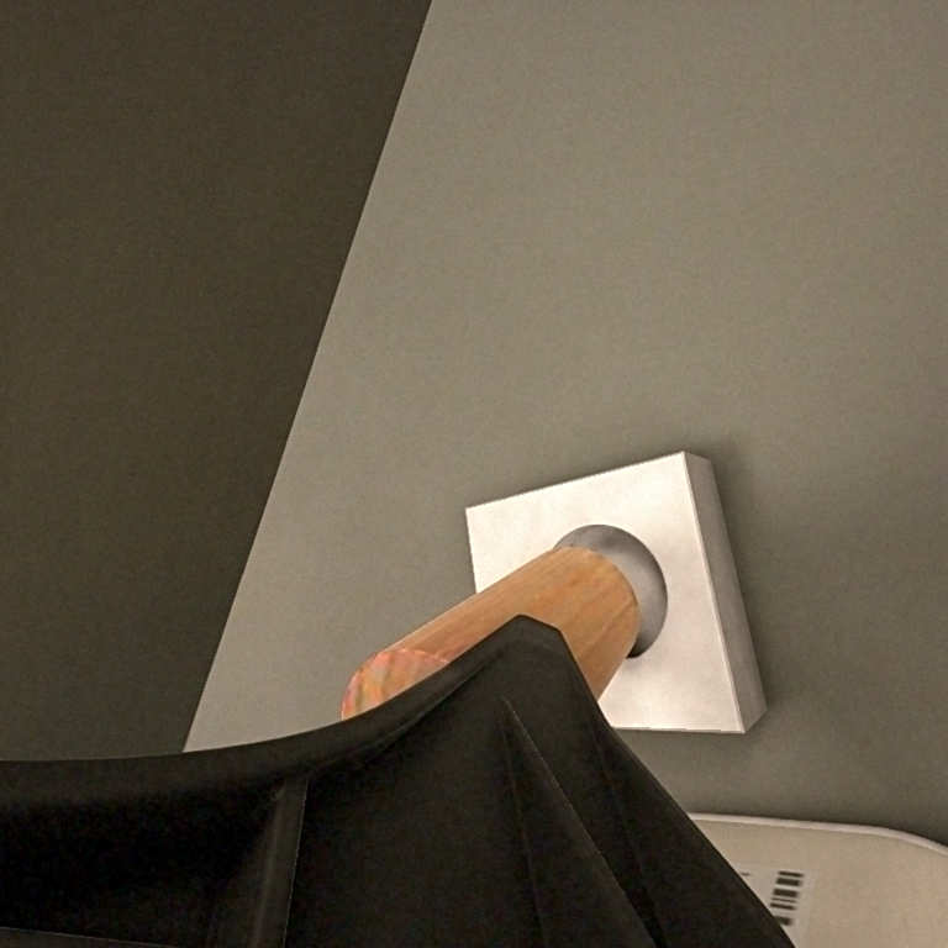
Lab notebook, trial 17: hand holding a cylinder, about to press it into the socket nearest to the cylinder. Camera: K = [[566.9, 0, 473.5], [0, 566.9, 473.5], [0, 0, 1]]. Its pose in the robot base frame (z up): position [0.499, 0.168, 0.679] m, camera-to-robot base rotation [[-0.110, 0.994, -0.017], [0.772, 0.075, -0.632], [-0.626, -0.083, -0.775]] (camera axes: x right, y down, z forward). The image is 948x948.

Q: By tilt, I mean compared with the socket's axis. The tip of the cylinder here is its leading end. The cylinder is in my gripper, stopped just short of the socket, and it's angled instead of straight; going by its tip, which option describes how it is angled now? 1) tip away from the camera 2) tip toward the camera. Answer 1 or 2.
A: 1

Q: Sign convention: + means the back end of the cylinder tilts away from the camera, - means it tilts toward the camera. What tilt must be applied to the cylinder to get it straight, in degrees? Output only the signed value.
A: +6

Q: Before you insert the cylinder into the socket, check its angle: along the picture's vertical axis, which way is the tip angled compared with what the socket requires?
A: Up

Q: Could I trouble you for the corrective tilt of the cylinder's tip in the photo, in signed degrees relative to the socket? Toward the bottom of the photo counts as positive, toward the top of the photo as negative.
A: +14°

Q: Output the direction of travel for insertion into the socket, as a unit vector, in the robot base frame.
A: [0.00, 0.00, -1.00]

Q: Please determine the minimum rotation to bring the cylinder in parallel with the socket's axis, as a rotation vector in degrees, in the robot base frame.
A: [11, -10, 0]

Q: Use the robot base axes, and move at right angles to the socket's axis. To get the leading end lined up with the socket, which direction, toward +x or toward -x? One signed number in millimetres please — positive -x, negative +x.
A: 5.4

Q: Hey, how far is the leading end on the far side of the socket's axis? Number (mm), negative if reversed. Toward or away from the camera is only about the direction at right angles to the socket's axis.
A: 5.4

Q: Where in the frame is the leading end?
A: [575, 608]

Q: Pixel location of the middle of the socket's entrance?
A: [599, 593]

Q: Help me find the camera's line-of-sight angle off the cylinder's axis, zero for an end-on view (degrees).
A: 27

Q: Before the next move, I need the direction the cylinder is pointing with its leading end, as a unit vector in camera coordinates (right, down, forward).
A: [0.48, -0.11, 0.87]

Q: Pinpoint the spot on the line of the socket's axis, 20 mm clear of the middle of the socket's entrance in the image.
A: [571, 598]

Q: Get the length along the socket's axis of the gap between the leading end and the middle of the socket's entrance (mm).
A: 9.4

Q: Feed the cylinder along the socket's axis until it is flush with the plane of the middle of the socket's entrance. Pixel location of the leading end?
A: [588, 606]

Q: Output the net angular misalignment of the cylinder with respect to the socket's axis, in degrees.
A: 15
